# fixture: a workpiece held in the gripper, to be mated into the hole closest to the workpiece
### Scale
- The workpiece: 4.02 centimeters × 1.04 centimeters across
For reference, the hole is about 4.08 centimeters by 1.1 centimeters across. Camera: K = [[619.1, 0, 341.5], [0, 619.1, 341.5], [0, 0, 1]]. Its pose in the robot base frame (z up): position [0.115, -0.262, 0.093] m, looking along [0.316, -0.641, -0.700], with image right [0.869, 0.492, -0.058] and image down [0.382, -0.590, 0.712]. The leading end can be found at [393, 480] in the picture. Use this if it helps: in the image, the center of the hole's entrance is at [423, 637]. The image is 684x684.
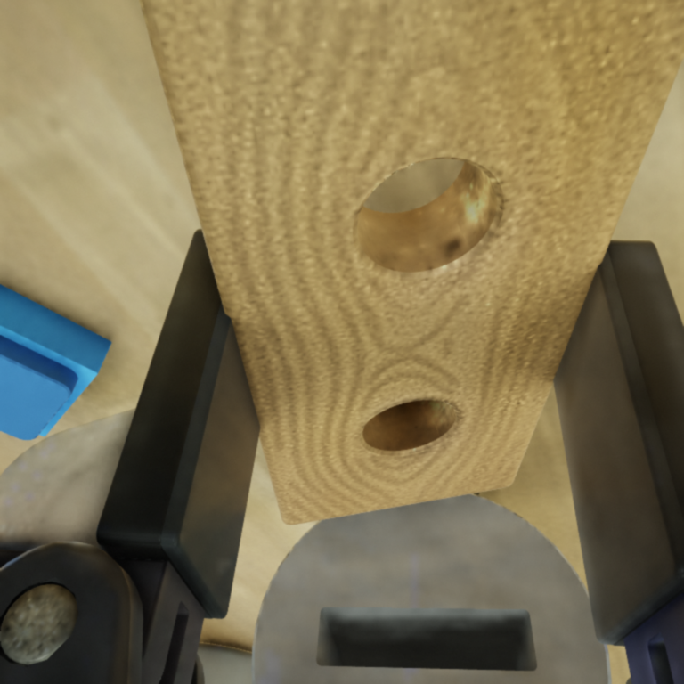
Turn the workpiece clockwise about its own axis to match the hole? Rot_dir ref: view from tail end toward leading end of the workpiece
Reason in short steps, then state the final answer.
Across its leading end, its midline runs from [280, 500] to [503, 461]
Matched to the hole, that would run from [280, 477] to [509, 484]
So it's rolled about 13° counterclockwise
Final answer: Yes

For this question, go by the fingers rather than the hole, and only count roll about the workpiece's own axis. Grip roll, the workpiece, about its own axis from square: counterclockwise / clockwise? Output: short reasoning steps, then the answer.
Across its leading end, its midline runs from [280, 500] to [503, 461]
Square in the fingers, that would run from [280, 474] to [509, 486]
So it's rolled about 14° counterclockwise
Final answer: Counterclockwise

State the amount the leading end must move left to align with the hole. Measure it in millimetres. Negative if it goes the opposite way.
-2.2

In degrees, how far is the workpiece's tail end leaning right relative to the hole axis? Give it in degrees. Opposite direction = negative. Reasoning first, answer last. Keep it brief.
Leading end at [393, 480]
50 mm back along its center line: [406, 280]
If it were straight, that would be at [364, 252]
The difference has a component of 38.1 px right
At about 8.65 px/mm, that's 38.1 / 8.65 = 4.4 mm
Its tail end leans asin(4.4 / 50) = 5° that way, so its leading end points left
Final answer: 5

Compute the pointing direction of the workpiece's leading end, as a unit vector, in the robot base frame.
[0.52, -0.85, -0.10]

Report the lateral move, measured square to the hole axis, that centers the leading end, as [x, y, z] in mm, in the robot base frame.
[2.9, 2.2, 15.7]

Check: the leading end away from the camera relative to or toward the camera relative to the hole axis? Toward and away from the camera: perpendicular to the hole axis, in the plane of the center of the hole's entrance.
Away

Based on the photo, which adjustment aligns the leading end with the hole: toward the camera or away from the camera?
Toward

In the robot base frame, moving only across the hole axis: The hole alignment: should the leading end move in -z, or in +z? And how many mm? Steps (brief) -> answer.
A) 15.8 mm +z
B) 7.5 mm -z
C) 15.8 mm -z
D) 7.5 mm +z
Move right ≈ 2.2 mm, along [0.80, 0.60, -0.09]
Move away from the camera ≈ -16.0 mm, along [-0.07, -0.05, -1.00]
z: 2.2 × -0.09 + -16.0 × -1.0 = 15.8 mm
Final answer: A

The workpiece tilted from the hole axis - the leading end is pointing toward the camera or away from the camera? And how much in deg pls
6° away

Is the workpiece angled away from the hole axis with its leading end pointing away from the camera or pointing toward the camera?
Away

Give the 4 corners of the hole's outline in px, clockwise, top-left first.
[320, 607], [528, 609], [538, 671], [315, 665]

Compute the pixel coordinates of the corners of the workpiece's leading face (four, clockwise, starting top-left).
[277, 473], [494, 436], [513, 488], [283, 528]

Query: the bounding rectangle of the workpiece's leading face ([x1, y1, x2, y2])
[277, 436, 513, 528]

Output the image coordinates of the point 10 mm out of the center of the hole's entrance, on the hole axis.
[421, 617]

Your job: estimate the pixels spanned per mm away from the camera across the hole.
5.5

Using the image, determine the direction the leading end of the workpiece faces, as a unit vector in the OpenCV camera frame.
[0.04, 0.63, 0.78]

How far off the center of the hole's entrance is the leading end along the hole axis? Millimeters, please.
30.2 mm

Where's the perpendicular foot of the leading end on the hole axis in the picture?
[416, 567]
